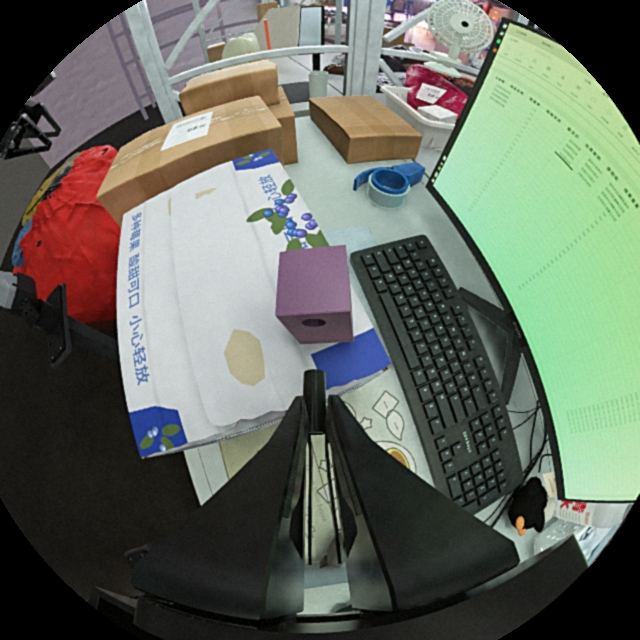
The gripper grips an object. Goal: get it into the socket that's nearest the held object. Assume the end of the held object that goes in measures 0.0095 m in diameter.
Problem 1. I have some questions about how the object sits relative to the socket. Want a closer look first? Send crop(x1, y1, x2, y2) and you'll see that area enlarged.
crop(230, 250, 420, 440)
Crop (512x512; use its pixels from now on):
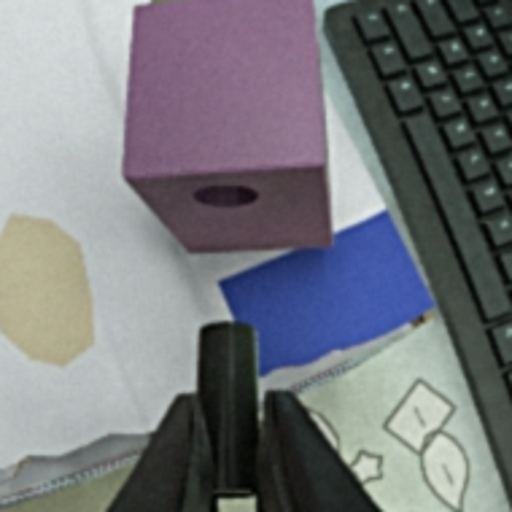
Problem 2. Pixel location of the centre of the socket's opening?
[226, 196]
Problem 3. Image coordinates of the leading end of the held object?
[227, 331]
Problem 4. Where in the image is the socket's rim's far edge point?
[226, 207]
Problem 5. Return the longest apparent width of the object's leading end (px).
59
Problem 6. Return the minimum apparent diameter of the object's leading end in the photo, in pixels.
20
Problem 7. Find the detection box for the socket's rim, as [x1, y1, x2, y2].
[193, 184, 259, 207]
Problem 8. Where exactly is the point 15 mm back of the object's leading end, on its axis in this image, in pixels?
[227, 425]
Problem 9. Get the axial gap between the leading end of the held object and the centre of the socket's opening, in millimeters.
23.6
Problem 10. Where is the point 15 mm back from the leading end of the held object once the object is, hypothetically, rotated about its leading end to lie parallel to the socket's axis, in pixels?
[228, 428]
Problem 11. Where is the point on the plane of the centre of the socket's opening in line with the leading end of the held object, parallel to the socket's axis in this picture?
[226, 187]
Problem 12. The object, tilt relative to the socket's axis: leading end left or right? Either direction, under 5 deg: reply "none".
none
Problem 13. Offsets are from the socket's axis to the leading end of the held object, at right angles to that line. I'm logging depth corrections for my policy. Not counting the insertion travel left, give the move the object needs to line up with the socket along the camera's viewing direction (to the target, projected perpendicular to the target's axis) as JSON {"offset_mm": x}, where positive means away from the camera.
{"offset_mm": 4.2}
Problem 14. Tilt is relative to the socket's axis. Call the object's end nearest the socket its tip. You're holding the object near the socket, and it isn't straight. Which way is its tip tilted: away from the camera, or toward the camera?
away
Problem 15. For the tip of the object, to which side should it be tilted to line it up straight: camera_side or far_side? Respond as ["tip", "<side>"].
["tip", "camera_side"]
